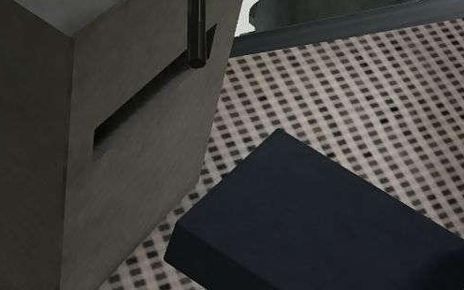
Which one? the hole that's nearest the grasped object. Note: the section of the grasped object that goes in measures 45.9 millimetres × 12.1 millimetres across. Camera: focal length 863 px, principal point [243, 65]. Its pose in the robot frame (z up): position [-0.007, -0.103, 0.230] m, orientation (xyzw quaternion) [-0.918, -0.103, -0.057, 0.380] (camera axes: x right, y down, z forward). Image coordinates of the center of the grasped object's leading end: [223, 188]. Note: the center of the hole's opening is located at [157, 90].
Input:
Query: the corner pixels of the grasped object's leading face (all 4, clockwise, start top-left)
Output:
[174, 221], [278, 126], [263, 161], [161, 260]
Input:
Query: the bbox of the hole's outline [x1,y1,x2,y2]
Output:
[91, 22, 217, 165]
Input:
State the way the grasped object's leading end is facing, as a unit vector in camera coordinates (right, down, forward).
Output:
[-0.82, -0.50, 0.28]
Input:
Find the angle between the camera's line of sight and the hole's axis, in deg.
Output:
70
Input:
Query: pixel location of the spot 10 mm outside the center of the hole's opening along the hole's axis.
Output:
[190, 112]
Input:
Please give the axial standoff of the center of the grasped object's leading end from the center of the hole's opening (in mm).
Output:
26.9
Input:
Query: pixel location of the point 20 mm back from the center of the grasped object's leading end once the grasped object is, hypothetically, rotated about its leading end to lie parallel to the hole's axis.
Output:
[296, 237]
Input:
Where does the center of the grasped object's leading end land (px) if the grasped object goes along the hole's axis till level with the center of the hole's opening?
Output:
[132, 127]
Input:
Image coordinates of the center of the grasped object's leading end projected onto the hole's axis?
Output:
[248, 150]
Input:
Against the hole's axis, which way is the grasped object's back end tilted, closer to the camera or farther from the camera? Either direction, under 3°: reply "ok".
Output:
ok
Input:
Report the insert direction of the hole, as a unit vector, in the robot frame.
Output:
[-0.90, 0.43, 0.00]
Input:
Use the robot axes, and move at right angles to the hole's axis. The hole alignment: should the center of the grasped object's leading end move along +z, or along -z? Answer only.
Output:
+z
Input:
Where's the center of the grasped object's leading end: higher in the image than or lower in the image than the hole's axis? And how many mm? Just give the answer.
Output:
10.5 mm lower
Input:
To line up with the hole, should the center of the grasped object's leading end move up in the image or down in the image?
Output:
Up
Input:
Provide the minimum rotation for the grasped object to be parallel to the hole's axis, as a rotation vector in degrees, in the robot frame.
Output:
[0, 1, 0]
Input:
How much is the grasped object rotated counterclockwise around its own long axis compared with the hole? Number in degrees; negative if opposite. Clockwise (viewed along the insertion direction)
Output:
-12
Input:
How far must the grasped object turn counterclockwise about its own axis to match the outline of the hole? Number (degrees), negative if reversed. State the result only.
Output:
12
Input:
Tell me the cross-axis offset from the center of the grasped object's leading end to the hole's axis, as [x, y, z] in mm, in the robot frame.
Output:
[3.6, 7.6, 6.2]
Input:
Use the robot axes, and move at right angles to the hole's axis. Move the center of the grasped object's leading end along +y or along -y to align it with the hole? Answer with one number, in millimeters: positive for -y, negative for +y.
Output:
-7.6
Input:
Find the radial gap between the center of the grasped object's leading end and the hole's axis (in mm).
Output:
10.5
